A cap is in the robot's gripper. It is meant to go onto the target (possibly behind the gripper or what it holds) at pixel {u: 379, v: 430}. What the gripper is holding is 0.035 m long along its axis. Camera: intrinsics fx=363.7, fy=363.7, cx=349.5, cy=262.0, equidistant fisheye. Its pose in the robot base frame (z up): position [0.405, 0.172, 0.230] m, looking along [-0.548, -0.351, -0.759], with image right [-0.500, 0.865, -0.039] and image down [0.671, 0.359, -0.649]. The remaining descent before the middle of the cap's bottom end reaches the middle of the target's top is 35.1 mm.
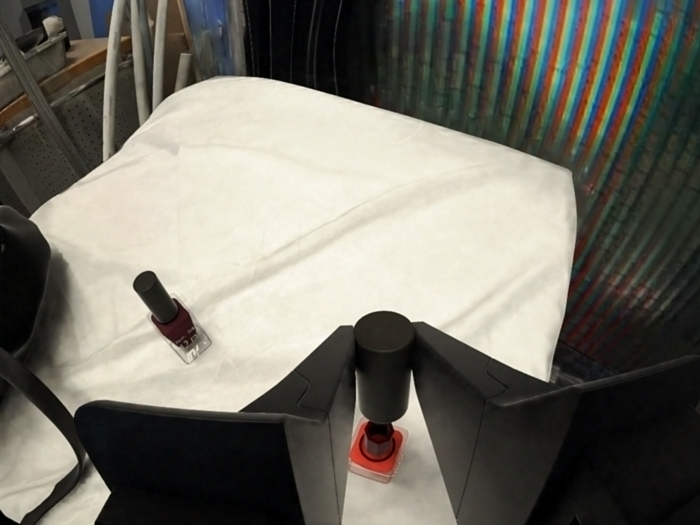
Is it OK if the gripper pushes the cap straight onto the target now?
No. Tilt the cap's tail end 17° toward the bottom of the picture, pivoting on its lower end. Then slide it straight on.
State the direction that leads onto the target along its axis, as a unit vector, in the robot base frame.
[0.00, 0.00, -1.00]
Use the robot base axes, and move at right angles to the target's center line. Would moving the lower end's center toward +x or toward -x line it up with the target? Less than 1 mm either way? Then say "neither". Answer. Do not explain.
neither
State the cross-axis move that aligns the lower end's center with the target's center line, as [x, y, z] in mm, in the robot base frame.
[0.6, 0.1, 0.0]
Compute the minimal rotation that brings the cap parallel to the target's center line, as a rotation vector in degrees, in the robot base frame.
[-10, 14, 0]
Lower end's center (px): [383, 403]
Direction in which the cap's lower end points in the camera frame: [0.06, 0.84, 0.53]
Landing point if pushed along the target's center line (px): [379, 428]
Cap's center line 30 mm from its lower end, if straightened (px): [388, 368]
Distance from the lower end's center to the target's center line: 0.6 mm
